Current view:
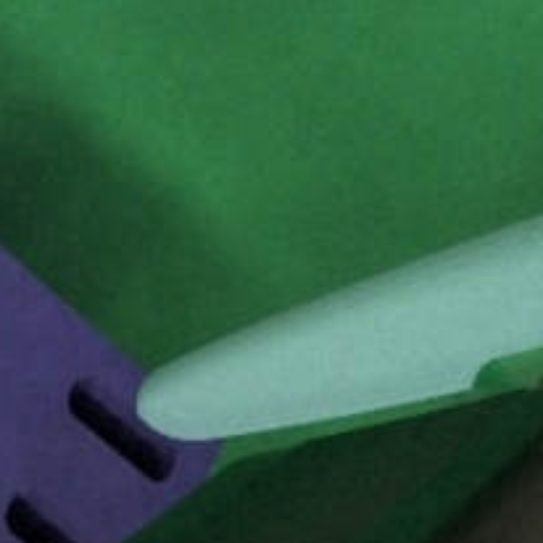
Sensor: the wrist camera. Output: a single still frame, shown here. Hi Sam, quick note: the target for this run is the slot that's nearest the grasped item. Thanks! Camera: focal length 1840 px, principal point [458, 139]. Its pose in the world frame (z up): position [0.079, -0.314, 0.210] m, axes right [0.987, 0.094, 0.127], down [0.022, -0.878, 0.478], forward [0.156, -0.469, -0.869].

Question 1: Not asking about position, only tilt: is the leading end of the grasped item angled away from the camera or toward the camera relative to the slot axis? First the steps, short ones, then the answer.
If it were straight, the grasped item would be seen about 40° from end-on
It's seen about 49° from end-on
Its rear end leans 49 - 40 = 9° away from the camera, so its leading end points toward the camera
Answer: toward

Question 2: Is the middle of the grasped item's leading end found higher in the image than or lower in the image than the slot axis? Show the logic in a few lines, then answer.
Leading end at [145, 414], slot at [123, 429]
Gap along the axis ≈ 4.0 mm
Pushed straight in, it lands at [121, 421]
Its miss has a component of 7.4 px up in the image
Scale that way ≈ 9.68 px/mm
Offset = 7.4 / 9.68 = 0.8 mm
Answer: higher

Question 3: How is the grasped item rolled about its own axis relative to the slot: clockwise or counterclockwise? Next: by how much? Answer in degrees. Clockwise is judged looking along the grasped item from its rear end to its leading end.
3° counterclockwise

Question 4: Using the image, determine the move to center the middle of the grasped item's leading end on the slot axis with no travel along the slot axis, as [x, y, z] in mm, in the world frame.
[0.1, -0.6, 0.5]

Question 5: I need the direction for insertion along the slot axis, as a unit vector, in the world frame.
[-0.62, -0.61, -0.50]
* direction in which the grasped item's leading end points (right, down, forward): [-0.82, 0.29, 0.49]
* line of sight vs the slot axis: 39°
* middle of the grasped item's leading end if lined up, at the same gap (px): [146, 421]
